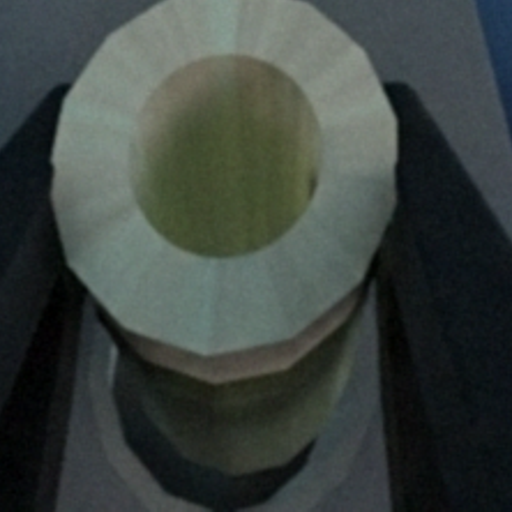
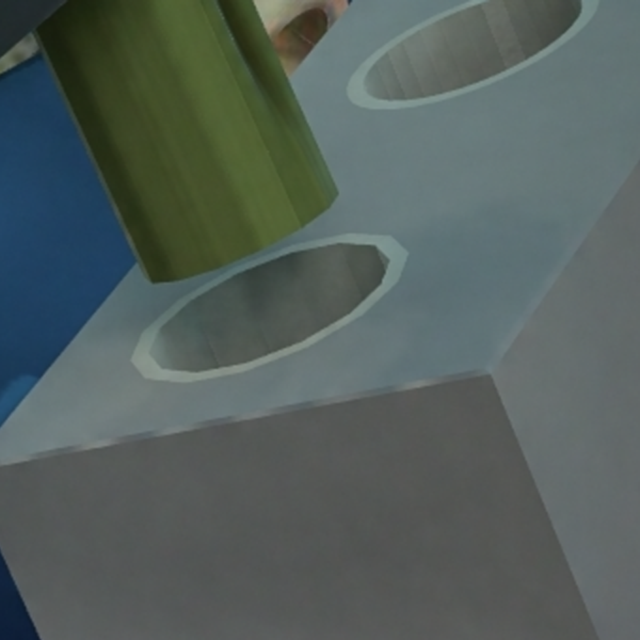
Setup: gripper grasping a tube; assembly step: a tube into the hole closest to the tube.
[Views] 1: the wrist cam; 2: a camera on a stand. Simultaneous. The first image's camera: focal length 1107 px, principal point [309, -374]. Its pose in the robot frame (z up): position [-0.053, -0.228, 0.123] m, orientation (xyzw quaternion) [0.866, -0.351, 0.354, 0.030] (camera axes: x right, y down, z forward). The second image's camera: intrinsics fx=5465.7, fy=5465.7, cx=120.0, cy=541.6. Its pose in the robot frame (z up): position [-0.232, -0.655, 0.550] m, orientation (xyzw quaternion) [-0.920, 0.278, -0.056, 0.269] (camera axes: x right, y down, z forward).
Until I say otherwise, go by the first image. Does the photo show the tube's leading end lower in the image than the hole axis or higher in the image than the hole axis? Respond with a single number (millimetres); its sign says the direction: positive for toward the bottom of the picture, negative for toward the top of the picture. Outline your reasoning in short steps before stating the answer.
Leading end at [243, 338], hole at [236, 352]
Gap along the axis ≈ 9.8 mm
Pushed straight in, it lands at [237, 348]
Its miss has a component of 3.6 px toward the top of the picture
Scale that way ≈ 9.46 px/mm
Offset = 3.6 / 9.46 = 0.4 mm
So: -0.4

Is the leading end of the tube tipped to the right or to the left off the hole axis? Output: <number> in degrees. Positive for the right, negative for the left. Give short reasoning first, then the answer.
Leading end at [243, 338]
50 mm back along its center line: [229, 206]
If it were straight, that would be at [290, 261]
The difference has a component of 61.9 px to the left
At about 11.69 px/mm, that's 61.9 / 11.69 = 5.3 mm
Its tail end leans asin(5.3 / 50) = 6° that way, so its leading end points to the right
So: +6

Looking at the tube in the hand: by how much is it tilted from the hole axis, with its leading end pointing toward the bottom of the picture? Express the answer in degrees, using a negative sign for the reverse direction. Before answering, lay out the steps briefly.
Leading end at [243, 338]
50 mm back along its center line: [229, 206]
If it were straight, that would be at [290, 261]
The difference has a component of 54.3 px toward the top of the picture
At about 13.16 px/mm, that's 54.3 / 13.16 = 4.1 mm
Its tail end leans asin(4.1 / 50) = 5° that way, so its leading end points toward the bottom of the picture
So: +5
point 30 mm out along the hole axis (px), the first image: [257, 317]
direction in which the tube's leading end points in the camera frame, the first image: [-0.02, 0.69, 0.72]
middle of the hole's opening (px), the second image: [269, 306]
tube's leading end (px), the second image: [241, 235]
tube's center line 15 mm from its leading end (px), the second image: [191, 125]
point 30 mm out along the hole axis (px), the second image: [177, 91]
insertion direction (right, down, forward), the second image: [0.38, 0.85, 0.37]
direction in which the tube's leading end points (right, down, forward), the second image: [0.41, 0.88, 0.24]
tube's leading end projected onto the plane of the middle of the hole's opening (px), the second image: [271, 305]
